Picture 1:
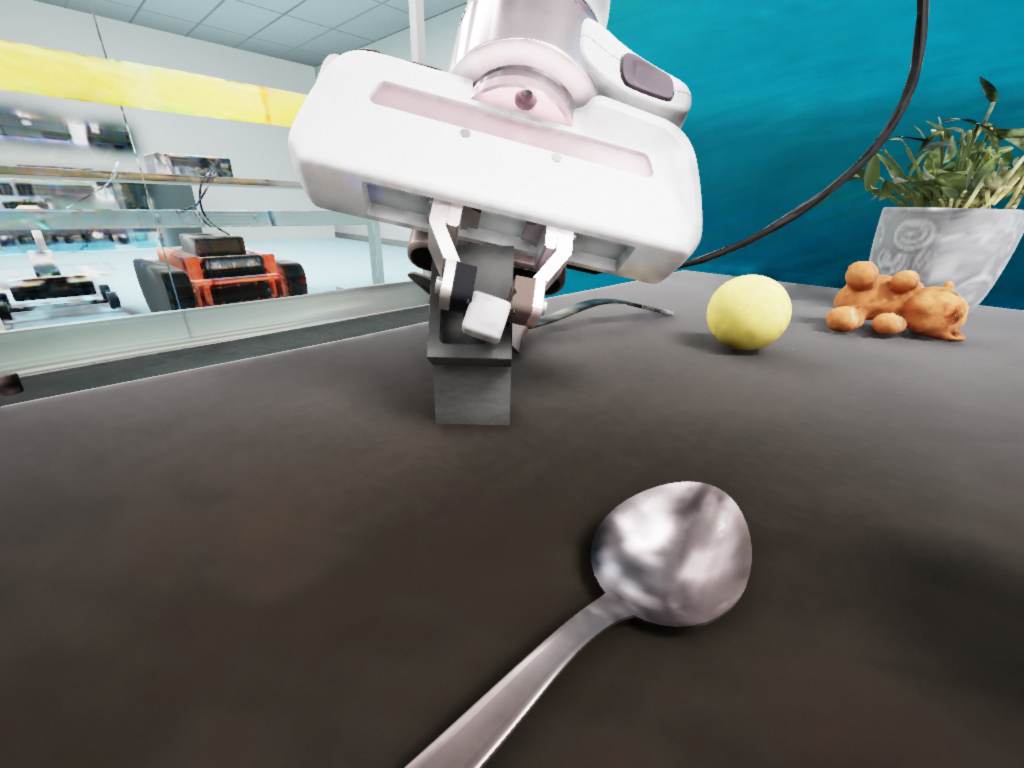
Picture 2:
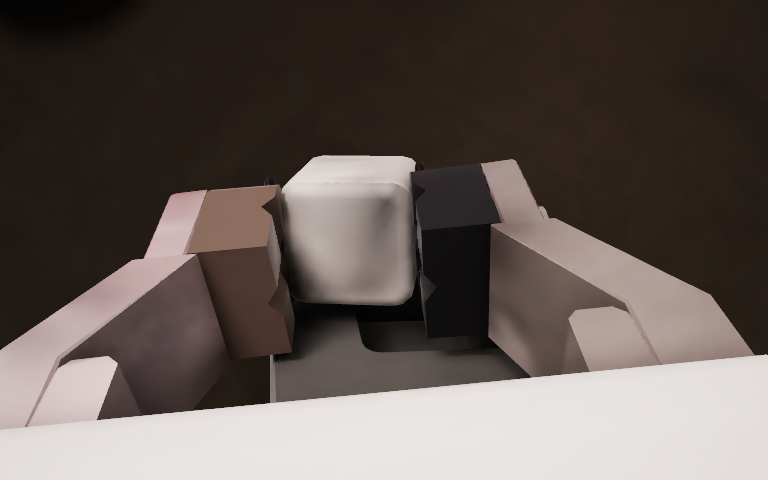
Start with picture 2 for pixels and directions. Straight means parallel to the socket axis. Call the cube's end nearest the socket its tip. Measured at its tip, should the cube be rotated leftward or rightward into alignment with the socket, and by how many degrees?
Leftward, 6°
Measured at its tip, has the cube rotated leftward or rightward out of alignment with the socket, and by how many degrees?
Rightward, 6°
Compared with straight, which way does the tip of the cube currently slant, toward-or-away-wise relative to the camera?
Toward the camera
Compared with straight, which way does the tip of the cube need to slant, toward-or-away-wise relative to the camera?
Away from the camera
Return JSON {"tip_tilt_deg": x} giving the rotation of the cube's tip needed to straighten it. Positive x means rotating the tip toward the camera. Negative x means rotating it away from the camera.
{"tip_tilt_deg": -6}
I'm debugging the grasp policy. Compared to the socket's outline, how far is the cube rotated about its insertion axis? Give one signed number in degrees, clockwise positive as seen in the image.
17°
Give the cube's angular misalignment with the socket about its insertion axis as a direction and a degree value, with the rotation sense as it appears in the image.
clockwise 17 deg
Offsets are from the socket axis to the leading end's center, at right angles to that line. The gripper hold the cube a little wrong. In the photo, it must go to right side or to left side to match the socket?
Right side
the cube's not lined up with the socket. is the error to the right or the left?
to the left
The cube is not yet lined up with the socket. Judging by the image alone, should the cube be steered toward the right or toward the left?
Toward the right
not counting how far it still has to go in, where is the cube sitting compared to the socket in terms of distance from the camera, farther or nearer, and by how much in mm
nearer, 1 mm
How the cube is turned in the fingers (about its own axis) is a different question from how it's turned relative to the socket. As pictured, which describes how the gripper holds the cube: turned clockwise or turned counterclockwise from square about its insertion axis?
It's held turned clockwise from square.
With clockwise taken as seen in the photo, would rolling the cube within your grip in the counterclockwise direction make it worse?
No
